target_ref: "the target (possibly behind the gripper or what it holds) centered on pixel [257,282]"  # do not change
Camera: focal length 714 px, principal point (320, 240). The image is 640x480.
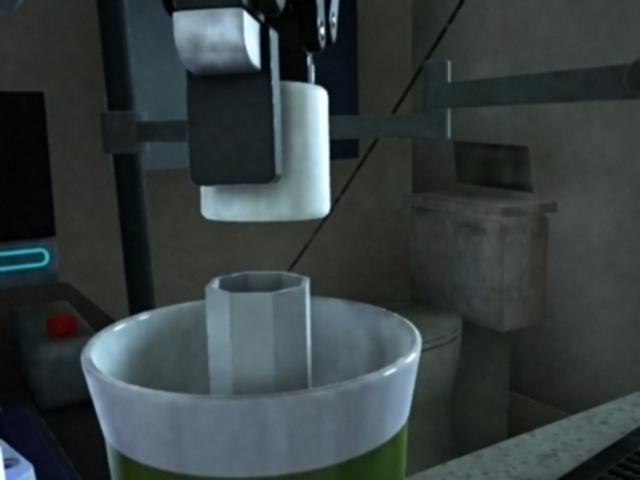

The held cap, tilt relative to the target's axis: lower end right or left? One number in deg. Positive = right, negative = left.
-1

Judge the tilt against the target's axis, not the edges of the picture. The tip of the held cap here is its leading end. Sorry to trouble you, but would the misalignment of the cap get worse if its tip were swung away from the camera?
No

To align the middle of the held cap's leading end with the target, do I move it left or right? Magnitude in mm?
left, 2.8 mm

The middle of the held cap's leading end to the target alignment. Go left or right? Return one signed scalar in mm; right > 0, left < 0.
-2.8

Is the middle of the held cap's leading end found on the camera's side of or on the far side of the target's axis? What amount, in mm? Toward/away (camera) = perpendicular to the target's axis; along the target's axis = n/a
camera's side, 0.9 mm

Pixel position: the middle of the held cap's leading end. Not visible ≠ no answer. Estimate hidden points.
(265, 217)

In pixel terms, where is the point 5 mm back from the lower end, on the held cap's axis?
(265, 198)

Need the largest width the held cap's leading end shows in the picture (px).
127 px

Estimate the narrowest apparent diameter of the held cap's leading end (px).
8 px

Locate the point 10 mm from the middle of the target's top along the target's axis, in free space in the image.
(256, 245)

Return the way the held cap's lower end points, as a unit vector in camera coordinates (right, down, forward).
[0.01, 1.00, 0.09]

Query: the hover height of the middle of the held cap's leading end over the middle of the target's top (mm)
17.8 mm

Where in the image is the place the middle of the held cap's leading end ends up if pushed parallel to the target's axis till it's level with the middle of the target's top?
(268, 282)

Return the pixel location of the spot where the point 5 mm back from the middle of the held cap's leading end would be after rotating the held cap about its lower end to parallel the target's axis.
(265, 198)
